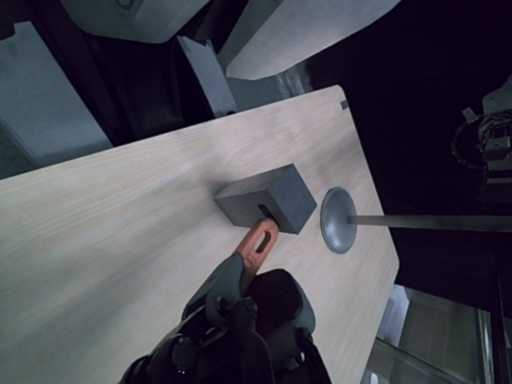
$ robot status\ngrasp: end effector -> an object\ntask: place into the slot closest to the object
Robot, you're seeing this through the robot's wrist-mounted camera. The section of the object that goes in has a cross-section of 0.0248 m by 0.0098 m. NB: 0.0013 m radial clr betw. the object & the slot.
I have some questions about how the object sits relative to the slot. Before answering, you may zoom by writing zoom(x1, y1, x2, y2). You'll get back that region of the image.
zoom(220, 180, 320, 280)
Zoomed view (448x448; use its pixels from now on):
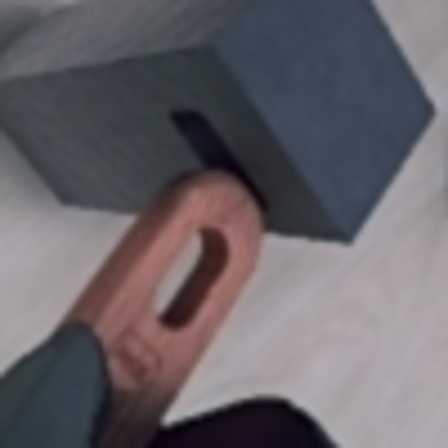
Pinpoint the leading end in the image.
[235, 186]
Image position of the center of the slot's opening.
[218, 161]
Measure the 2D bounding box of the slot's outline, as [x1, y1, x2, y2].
[169, 109, 269, 211]
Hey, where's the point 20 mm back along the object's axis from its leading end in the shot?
[179, 268]
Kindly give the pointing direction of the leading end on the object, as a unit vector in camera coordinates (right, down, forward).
[0.57, -0.69, 0.46]
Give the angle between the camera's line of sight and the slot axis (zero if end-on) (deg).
63
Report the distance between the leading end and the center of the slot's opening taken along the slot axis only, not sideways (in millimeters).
1.9
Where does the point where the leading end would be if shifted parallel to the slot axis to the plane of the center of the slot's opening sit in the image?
[240, 180]
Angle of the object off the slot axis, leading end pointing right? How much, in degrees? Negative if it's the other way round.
-4
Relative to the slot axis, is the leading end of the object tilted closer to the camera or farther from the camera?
Closer
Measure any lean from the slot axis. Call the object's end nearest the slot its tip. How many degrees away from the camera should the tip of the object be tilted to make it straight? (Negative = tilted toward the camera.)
4°
